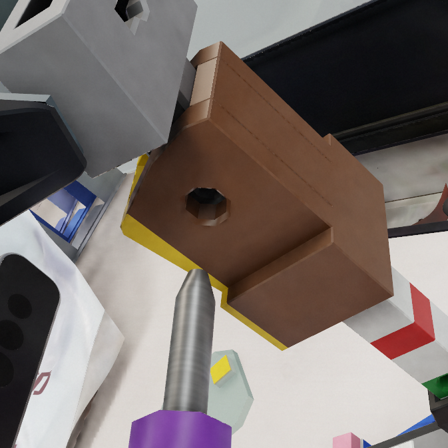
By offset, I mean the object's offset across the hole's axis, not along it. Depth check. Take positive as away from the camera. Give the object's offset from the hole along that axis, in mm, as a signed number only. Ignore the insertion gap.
+8.8
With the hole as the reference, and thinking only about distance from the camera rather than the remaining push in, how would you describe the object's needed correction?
Closer to the camera
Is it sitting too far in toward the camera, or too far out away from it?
Too far out away from it
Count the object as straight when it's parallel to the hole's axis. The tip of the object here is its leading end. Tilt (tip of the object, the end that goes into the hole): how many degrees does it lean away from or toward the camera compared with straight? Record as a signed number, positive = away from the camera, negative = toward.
-6.1°
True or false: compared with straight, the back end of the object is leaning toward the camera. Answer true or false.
false
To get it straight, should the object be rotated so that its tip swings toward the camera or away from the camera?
Away from the camera
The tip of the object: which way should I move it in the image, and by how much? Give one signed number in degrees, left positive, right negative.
-2.2°
